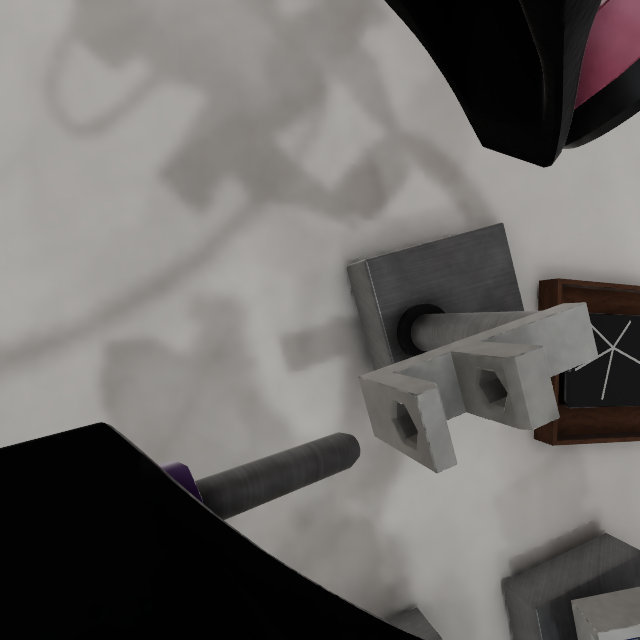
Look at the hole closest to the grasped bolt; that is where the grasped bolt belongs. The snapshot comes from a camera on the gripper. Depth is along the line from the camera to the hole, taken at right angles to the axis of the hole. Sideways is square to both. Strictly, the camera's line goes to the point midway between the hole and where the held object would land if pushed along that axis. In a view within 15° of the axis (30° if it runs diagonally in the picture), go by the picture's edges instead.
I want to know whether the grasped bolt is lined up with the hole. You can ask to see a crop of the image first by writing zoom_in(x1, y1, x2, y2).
zoom_in(210, 340, 450, 580)
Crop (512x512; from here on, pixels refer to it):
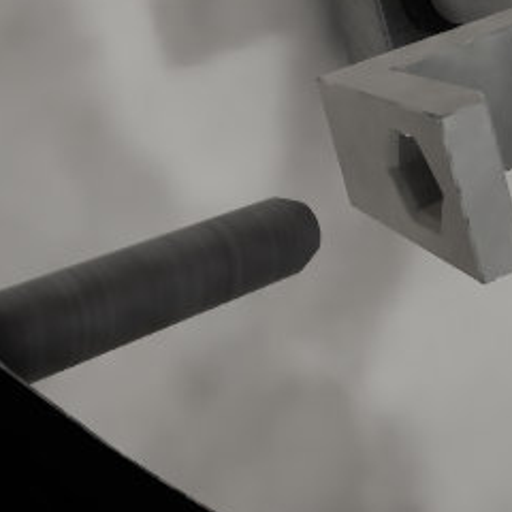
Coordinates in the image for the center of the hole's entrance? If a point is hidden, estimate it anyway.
[412, 179]
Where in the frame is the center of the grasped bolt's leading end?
[303, 227]
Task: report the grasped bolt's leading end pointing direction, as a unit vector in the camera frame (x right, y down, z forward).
[0.79, -0.10, 0.61]
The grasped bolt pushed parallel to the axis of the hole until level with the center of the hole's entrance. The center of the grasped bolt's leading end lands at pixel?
[414, 182]
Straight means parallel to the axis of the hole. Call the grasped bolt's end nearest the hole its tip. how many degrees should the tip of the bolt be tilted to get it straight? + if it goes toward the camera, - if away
+22°
